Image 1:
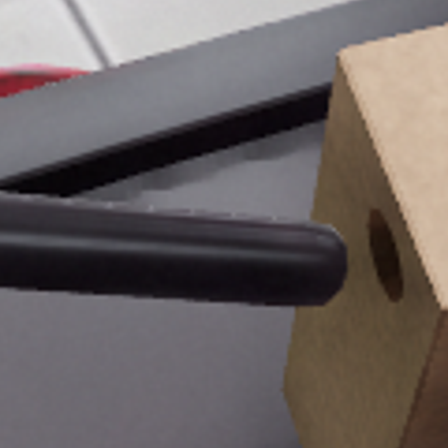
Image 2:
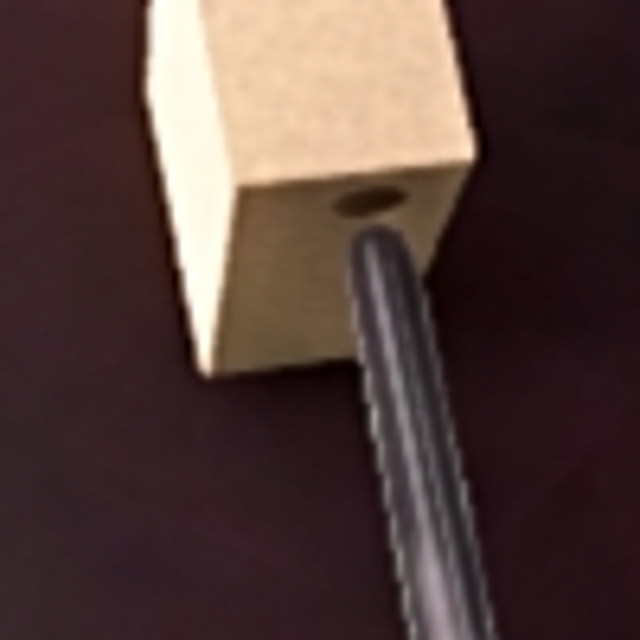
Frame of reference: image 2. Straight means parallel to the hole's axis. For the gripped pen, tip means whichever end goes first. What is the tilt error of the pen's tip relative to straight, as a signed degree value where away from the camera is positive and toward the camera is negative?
+25°
